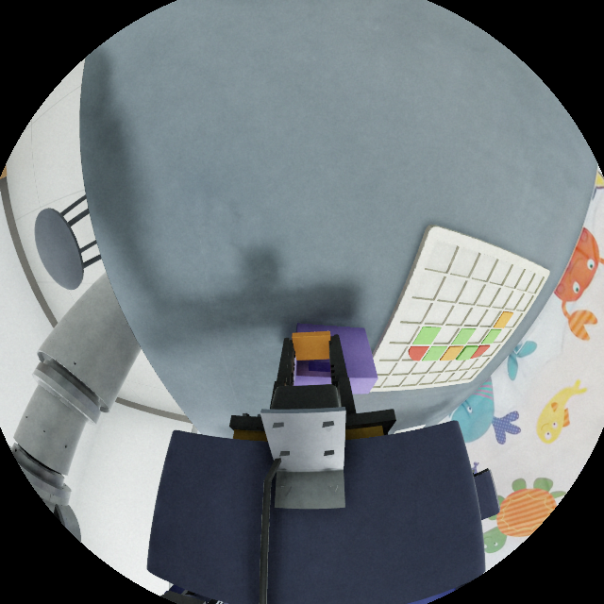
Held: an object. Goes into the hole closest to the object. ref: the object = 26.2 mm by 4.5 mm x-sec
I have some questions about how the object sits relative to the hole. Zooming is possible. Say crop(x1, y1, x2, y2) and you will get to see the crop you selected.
crop(250, 290, 380, 420)
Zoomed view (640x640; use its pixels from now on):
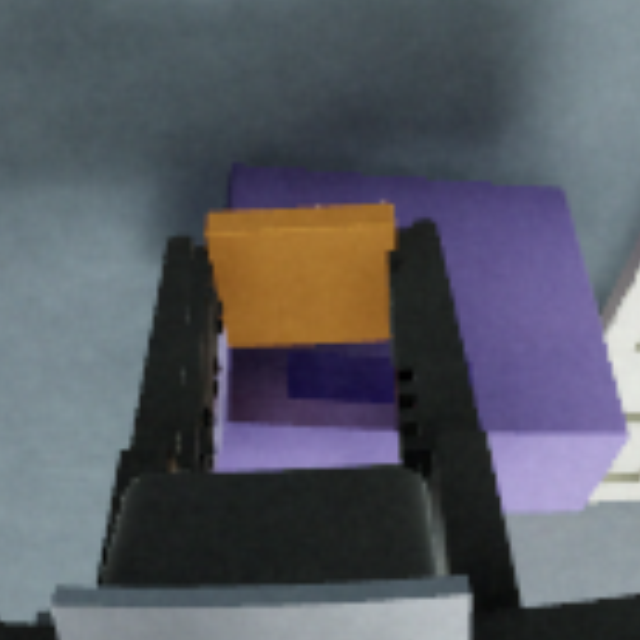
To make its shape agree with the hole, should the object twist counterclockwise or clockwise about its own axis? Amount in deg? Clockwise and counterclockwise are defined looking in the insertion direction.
Counterclockwise, 2 degrees
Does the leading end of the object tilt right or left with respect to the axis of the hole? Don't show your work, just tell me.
Right
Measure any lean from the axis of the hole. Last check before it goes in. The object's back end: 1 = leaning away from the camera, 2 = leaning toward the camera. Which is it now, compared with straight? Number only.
2
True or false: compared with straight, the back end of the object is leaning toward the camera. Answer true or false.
true
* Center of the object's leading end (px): (312, 333)
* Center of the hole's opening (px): (382, 379)
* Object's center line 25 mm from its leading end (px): (300, 224)
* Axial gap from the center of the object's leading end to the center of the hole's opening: 9 mm
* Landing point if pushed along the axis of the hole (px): (304, 365)
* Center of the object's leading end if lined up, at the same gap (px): (393, 348)
